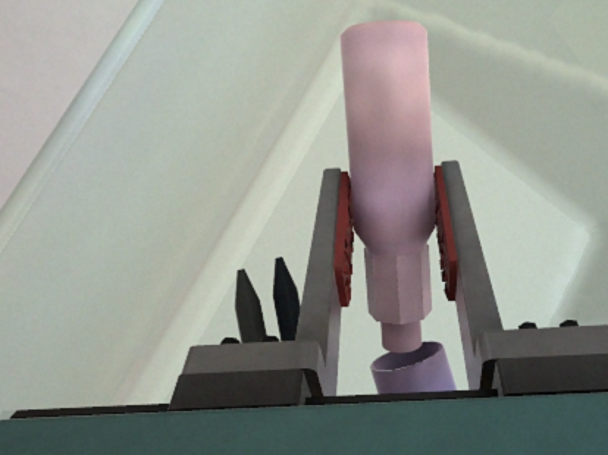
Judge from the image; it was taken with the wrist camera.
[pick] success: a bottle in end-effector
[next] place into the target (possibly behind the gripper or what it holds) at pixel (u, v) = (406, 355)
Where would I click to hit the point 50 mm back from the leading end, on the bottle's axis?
(392, 192)

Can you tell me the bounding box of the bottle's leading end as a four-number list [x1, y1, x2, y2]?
[382, 334, 421, 352]

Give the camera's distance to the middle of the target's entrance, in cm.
17.6 cm

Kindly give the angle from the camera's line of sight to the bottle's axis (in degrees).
64.0°

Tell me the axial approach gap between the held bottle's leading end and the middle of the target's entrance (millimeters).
5.6 mm

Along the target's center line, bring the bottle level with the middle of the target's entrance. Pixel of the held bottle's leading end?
(406, 360)

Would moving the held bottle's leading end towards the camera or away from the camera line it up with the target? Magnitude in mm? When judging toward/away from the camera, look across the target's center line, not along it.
away, 5.0 mm

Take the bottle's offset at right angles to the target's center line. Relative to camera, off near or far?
Near

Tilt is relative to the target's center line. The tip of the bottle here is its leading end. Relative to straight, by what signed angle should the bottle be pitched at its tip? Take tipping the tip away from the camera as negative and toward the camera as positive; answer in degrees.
+12.6°

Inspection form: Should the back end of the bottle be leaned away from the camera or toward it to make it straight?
The back end should be leaned 12.6° away from the camera.

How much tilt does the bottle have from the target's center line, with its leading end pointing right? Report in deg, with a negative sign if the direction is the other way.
-12.4
